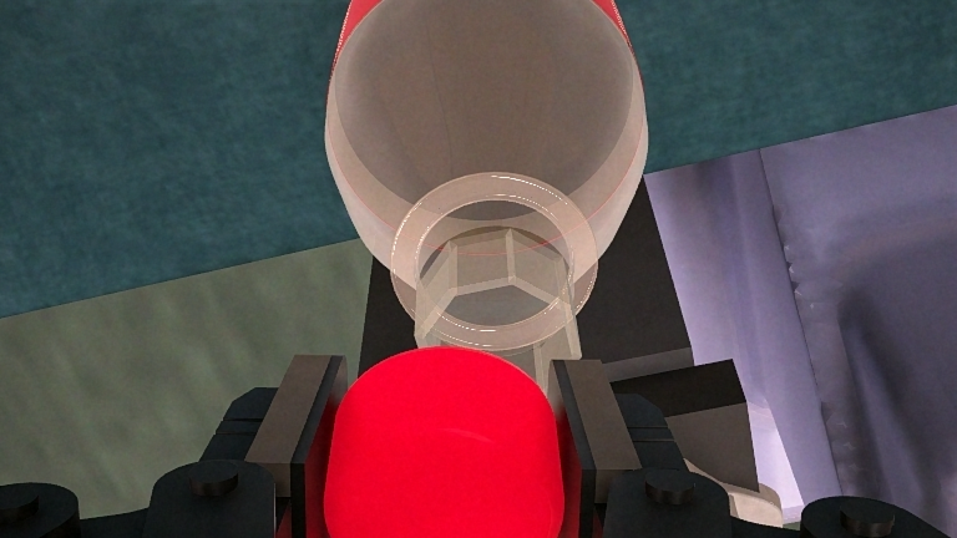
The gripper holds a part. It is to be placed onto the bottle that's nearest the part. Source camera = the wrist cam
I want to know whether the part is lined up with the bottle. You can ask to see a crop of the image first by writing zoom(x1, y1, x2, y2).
zoom(250, 138, 650, 538)
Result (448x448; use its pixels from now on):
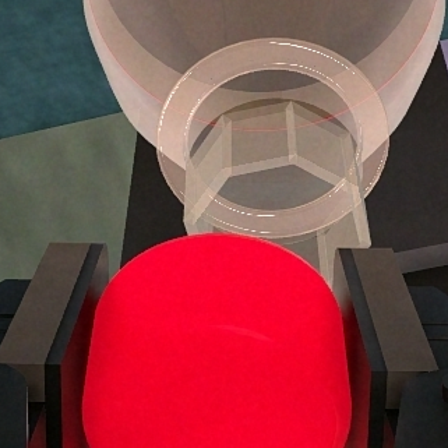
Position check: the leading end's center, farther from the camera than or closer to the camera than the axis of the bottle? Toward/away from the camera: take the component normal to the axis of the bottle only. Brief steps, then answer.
Leading end at [218, 325], bottle at [277, 232]
Gap along the axis ≈ 14.6 mm
Pushed straight on, it lands at [220, 251]
Its miss has a component of 17.7 px farther from the camera
Scale that way ≈ 6.3 px/mm
Offset = 17.7 / 6.3 = 2.8 mm
Answer: Farther
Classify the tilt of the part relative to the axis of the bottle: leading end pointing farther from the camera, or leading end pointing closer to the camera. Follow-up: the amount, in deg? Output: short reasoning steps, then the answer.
If it were straight, the part would be seen about 40° from end-on
It's seen about 41° from end-on
Its tail end leans 41 - 40 = 1° farther from the camera, so its leading end points closer to the camera
Answer: 1 degree closer
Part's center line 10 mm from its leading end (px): [217, 385]
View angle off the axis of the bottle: 36 degrees
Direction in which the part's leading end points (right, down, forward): [-0.01, -0.55, 0.84]
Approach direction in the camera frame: [-0.01, -0.54, 0.84]
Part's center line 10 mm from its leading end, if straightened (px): [217, 384]
